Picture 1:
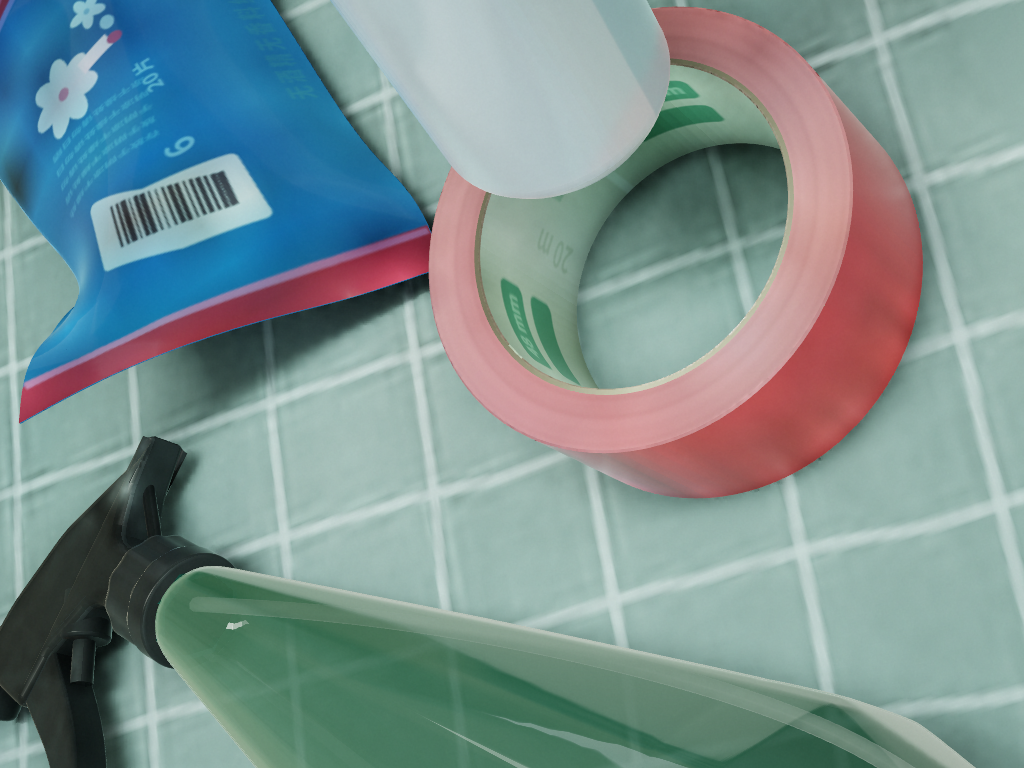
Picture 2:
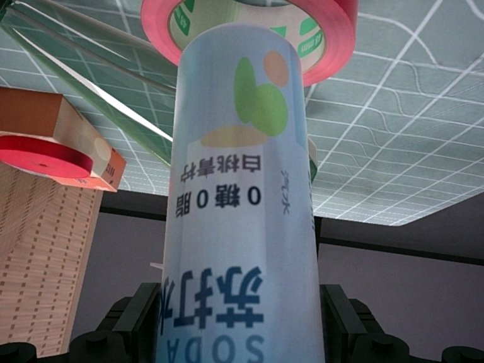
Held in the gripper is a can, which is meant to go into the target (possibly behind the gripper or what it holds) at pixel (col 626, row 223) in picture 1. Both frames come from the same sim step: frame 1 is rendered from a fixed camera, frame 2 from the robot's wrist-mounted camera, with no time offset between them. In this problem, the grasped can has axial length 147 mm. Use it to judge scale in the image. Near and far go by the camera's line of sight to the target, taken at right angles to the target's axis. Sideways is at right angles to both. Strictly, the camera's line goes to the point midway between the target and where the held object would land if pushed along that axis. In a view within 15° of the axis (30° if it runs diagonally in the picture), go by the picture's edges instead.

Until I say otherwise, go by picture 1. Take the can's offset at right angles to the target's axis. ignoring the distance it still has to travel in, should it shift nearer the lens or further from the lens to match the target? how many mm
nearer the lens, 16 mm
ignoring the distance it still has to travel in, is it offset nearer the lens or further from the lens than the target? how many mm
further from the lens, 16 mm
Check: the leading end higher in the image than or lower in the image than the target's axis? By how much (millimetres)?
Higher, 10 mm
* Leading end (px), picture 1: (566, 114)
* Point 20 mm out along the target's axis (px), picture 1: (583, 190)
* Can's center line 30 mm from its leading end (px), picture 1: (509, 23)
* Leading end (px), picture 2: (240, 58)
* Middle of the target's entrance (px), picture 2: (246, 42)
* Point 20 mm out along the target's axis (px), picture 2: (240, 79)
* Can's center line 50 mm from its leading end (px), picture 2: (240, 161)
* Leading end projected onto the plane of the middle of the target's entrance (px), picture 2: (246, 18)
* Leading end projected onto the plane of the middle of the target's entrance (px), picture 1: (608, 149)
